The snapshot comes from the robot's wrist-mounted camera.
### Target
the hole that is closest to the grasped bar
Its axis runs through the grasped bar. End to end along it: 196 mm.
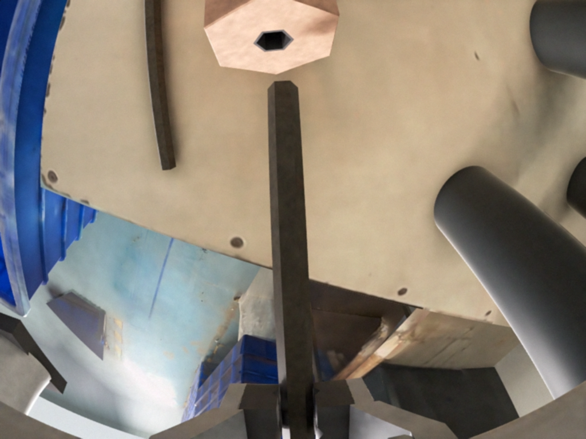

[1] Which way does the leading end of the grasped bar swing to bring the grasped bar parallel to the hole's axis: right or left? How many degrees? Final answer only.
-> left, 3 degrees

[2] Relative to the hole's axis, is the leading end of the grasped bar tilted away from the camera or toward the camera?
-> away

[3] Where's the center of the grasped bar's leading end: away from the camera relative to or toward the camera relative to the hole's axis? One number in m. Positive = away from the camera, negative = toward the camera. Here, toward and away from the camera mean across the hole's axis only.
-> +0.0048

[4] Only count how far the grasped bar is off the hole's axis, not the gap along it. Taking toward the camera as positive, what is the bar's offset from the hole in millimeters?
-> -4.8 mm
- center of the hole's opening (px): (273, 41)
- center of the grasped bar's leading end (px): (282, 88)
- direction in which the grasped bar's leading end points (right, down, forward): [-0.05, -0.99, 0.14]
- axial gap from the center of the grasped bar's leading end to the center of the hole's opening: 0.0168 m
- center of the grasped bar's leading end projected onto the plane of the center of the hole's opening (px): (278, 48)
